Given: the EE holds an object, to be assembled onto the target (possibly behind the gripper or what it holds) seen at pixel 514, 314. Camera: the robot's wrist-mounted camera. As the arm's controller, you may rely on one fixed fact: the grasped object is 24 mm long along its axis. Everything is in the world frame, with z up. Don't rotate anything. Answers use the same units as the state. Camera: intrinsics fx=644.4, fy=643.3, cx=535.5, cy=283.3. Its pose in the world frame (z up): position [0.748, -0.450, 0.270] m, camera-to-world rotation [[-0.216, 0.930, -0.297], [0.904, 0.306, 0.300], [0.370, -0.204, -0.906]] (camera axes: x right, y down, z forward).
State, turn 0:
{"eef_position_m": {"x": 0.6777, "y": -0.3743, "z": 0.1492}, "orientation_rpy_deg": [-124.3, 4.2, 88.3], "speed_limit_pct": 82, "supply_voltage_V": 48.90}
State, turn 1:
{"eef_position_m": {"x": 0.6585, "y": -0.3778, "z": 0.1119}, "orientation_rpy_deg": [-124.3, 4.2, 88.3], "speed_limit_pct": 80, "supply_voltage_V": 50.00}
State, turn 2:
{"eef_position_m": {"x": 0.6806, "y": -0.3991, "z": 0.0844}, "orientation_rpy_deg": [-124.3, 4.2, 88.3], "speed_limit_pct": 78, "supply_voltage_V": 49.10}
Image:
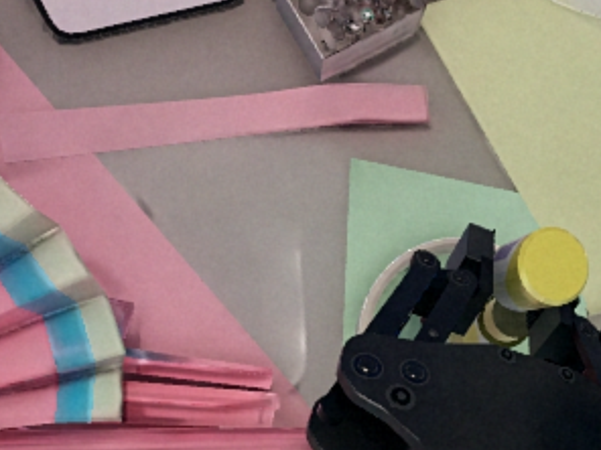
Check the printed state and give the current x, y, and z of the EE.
{"x": 0.6806, "y": -0.3991, "z": 0.0844}
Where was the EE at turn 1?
{"x": 0.6585, "y": -0.3778, "z": 0.1119}
